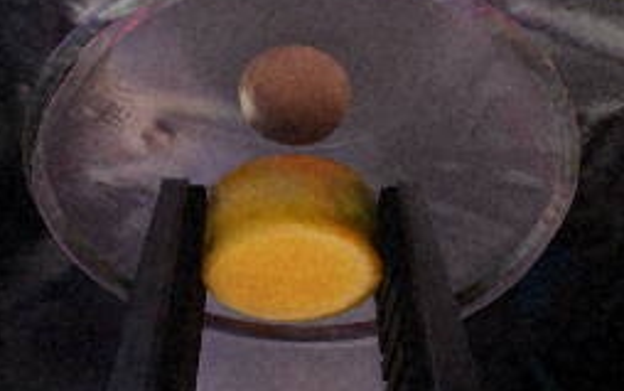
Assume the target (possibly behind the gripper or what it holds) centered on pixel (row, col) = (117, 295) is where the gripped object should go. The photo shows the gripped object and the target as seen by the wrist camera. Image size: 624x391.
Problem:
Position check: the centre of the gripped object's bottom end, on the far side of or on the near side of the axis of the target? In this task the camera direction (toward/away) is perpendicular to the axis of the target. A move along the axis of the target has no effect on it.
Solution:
far side
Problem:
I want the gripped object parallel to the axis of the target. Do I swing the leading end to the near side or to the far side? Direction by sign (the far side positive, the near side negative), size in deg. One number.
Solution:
3
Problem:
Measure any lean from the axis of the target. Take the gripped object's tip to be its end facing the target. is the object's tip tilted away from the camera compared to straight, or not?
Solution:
no
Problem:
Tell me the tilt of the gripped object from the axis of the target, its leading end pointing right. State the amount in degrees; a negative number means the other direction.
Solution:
0
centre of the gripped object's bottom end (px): (292, 206)
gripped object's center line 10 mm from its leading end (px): (291, 255)
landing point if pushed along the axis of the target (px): (294, 141)
